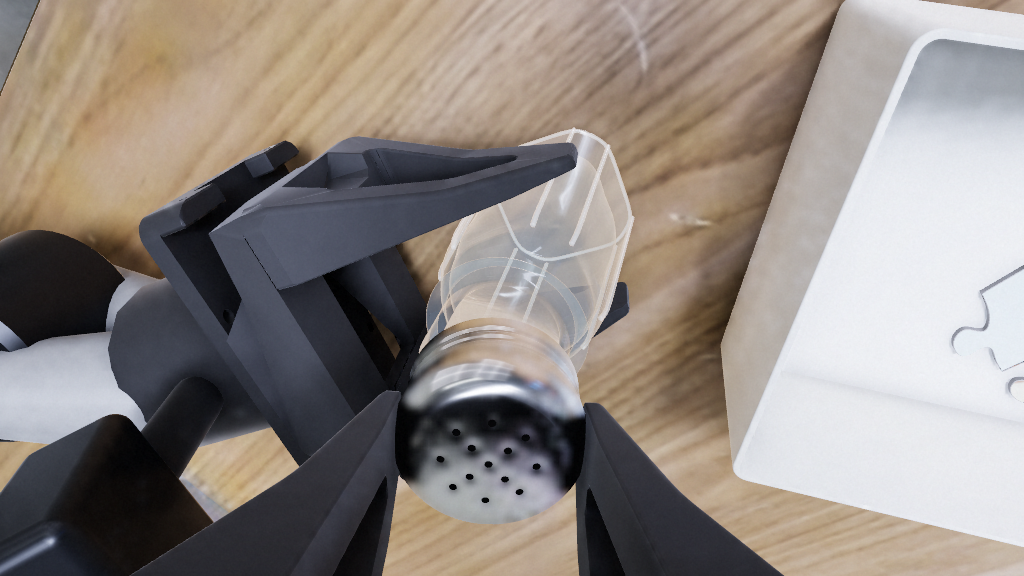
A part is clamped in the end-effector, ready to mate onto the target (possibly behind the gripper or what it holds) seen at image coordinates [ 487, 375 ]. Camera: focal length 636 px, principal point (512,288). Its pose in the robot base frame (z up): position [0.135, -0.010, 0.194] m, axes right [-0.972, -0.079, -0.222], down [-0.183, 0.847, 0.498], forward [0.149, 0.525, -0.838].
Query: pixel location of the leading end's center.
(493,392)
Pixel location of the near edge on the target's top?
(509,319)
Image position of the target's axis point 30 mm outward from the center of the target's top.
(441,488)
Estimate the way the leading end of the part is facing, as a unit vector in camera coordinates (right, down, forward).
[0.01, -0.41, 0.91]
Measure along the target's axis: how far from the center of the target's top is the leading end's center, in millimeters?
5.0 mm
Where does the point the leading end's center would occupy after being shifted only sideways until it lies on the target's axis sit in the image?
(481,391)
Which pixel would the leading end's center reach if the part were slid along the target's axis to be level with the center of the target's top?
(499,377)
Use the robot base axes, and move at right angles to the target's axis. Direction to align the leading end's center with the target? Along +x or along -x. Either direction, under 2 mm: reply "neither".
+x
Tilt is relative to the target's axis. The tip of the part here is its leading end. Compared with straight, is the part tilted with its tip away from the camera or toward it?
It's tilted with its tip away from the camera.
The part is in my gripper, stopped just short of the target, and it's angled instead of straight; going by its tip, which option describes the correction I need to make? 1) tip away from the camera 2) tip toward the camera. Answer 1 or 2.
2
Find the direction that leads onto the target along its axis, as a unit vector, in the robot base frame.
[0.00, 0.00, -1.00]
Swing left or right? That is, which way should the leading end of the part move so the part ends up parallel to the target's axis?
right
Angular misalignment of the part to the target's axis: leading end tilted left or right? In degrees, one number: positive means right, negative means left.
-10
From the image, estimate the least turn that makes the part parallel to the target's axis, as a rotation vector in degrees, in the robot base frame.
[-8, 12, 0]
